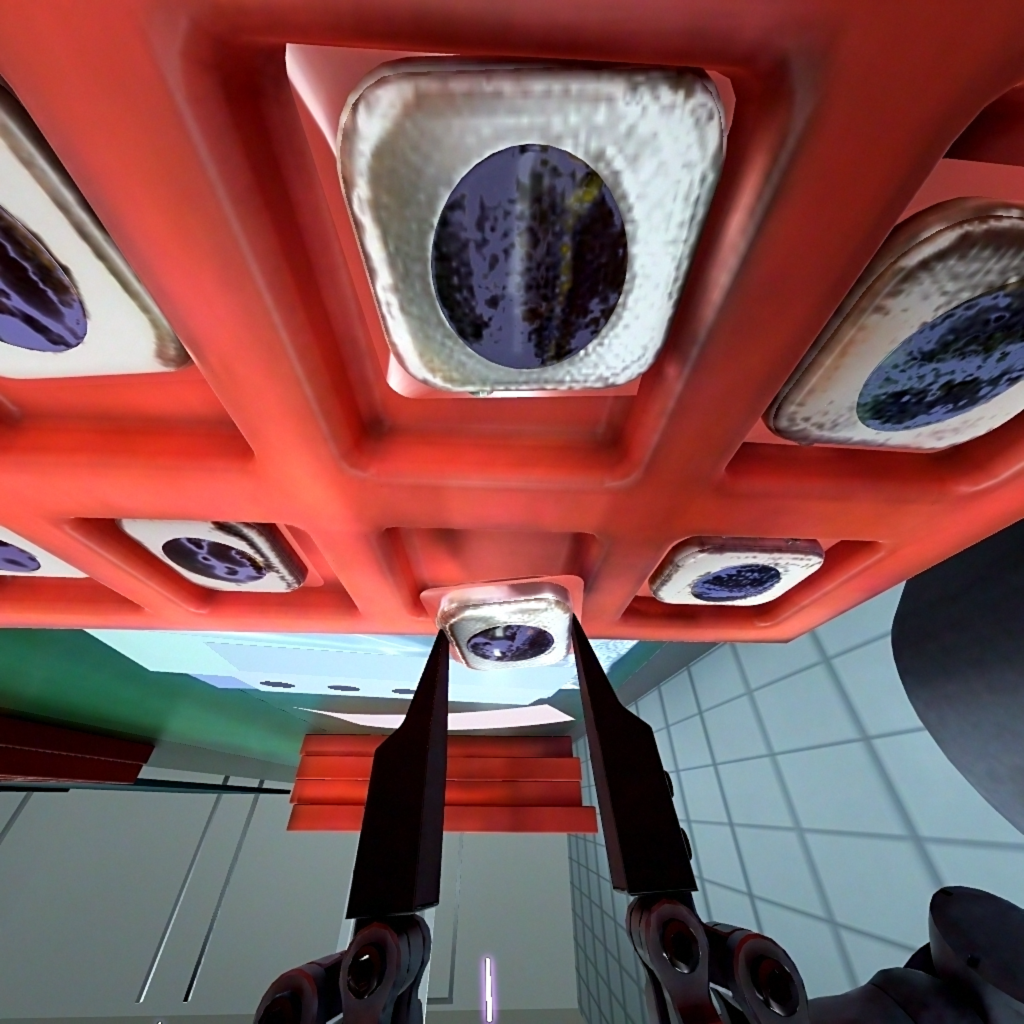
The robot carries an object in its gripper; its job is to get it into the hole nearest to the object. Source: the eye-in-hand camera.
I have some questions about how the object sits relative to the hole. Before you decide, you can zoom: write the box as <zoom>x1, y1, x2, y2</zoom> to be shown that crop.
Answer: <zoom>230, 330, 720, 820</zoom>
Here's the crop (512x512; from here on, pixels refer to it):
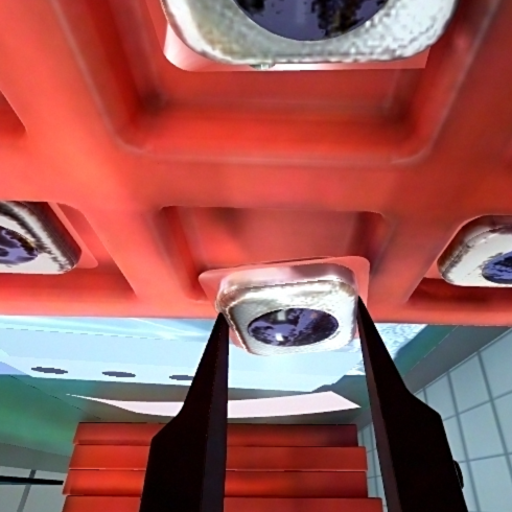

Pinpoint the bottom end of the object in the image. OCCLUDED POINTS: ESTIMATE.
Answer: (291, 297)

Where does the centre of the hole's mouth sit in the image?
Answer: (272, 267)

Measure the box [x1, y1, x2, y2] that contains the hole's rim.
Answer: [148, 205, 395, 307]

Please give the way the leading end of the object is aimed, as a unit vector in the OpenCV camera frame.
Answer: [-0.05, -0.73, 0.68]

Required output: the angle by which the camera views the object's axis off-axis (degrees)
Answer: 62°

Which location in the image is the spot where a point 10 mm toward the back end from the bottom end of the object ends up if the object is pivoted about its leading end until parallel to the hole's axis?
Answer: (291, 330)

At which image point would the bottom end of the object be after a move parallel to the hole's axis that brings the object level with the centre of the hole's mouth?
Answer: (291, 280)

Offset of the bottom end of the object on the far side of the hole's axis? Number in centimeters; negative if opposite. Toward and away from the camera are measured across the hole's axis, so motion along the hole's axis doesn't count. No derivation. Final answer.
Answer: 0.86

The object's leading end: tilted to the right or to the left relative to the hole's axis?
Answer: Left

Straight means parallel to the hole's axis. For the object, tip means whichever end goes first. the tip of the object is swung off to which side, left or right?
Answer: left

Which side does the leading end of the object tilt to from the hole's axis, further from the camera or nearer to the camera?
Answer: Further

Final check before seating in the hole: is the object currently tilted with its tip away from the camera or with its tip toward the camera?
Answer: It is tilted with its tip 5° away from the camera.

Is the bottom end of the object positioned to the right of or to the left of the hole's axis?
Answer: Right

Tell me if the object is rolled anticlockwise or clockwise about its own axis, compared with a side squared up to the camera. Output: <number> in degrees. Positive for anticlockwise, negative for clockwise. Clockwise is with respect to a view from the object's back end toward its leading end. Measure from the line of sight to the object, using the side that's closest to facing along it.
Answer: 5

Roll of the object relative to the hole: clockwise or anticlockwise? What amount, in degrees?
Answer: Anticlockwise, 9°

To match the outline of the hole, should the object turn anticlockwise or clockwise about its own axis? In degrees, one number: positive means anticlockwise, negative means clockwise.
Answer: -9
